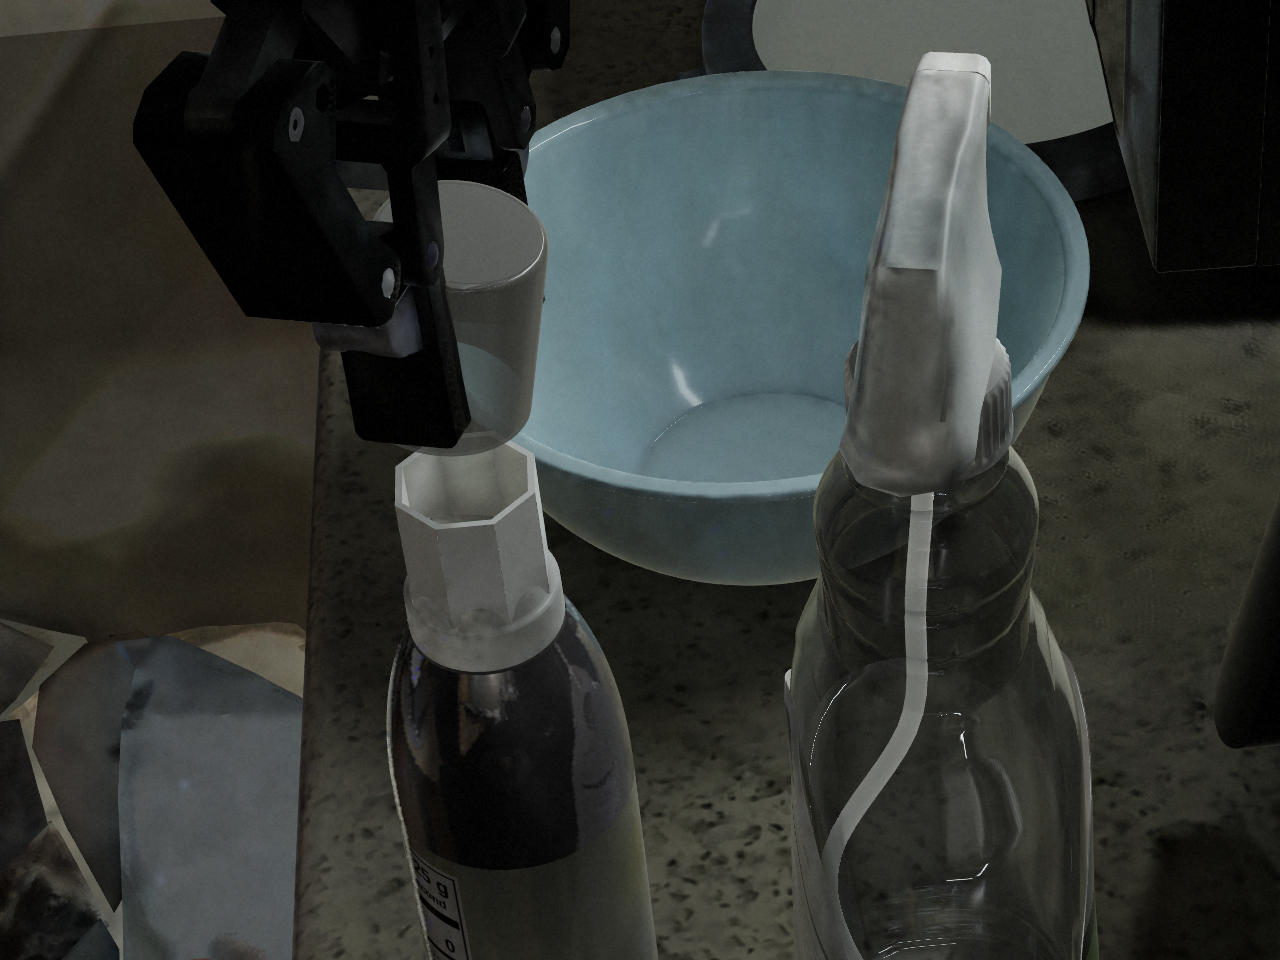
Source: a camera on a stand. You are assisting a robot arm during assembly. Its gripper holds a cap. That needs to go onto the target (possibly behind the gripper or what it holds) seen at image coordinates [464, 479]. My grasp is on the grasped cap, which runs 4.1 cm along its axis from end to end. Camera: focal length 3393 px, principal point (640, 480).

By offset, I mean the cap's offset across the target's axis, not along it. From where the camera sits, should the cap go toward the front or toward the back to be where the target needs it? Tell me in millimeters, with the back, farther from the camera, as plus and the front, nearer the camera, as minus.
-2.2 mm
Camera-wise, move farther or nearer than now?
Nearer
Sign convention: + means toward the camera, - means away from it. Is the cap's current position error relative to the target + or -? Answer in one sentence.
The error is -.
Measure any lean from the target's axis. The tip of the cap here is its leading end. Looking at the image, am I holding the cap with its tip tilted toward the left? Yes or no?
Yes
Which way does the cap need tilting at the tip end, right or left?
Right
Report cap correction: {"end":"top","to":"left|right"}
{"end":"top","to":"left"}
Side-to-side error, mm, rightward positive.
-1.8 mm
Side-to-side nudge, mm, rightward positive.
1.8 mm
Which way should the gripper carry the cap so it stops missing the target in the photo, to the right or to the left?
It should carry it to the right.
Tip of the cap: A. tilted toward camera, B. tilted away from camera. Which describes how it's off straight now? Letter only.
B
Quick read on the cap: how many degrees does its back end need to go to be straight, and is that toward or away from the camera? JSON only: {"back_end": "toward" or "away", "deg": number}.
{"back_end": "away", "deg": 2}
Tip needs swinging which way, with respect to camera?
Toward the camera.
